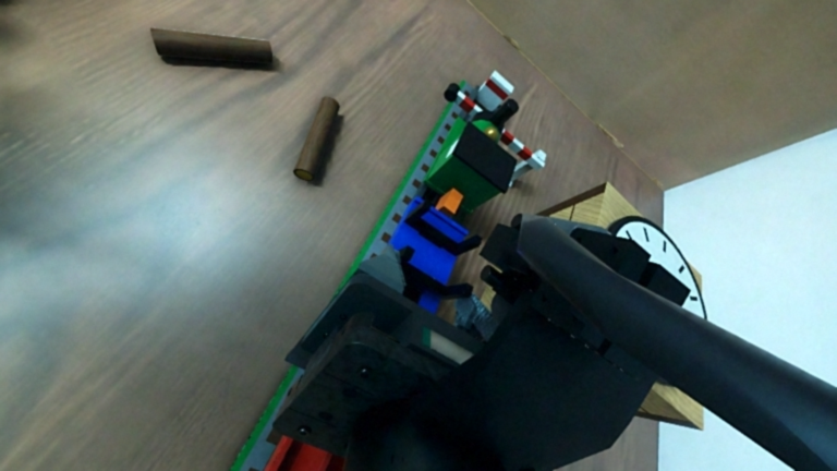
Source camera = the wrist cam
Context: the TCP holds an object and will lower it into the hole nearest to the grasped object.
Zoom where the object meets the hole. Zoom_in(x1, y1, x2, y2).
zoom_in(340, 230, 450, 340)
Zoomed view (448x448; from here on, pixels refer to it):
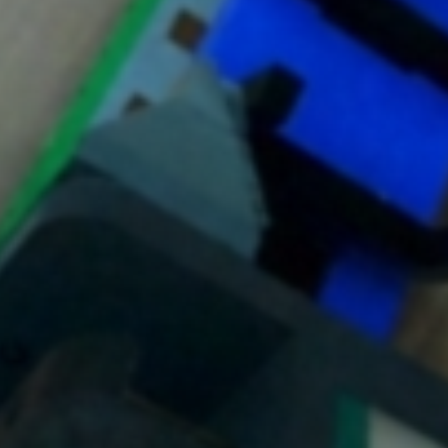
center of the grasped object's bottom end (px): (291, 200)
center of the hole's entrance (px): (275, 247)
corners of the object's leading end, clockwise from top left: (257, 158), (340, 208), (325, 243), (240, 192)
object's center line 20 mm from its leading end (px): (340, 188)
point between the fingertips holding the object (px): (357, 196)
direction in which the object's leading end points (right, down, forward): [-0.44, 0.24, 0.87]
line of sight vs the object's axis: 25.8°
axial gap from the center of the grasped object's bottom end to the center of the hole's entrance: 2 mm
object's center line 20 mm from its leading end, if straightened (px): (340, 182)
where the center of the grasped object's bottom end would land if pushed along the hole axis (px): (287, 202)
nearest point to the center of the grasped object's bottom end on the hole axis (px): (279, 246)
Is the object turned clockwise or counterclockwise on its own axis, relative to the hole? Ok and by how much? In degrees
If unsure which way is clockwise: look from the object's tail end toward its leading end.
0.7° counterclockwise
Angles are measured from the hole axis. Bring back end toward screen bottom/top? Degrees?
Toward screen top, 2.8°
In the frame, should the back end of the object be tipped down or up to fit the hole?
up
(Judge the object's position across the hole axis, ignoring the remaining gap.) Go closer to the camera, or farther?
Closer.
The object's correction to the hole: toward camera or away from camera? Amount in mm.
Toward camera, 5 mm.
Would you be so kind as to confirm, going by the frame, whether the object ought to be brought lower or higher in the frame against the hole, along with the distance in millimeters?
Lower, 7 mm
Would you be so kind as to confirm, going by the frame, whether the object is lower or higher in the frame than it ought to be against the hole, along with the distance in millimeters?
Higher, 7 mm
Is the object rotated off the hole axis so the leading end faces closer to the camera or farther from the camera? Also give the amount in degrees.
1.0° farther
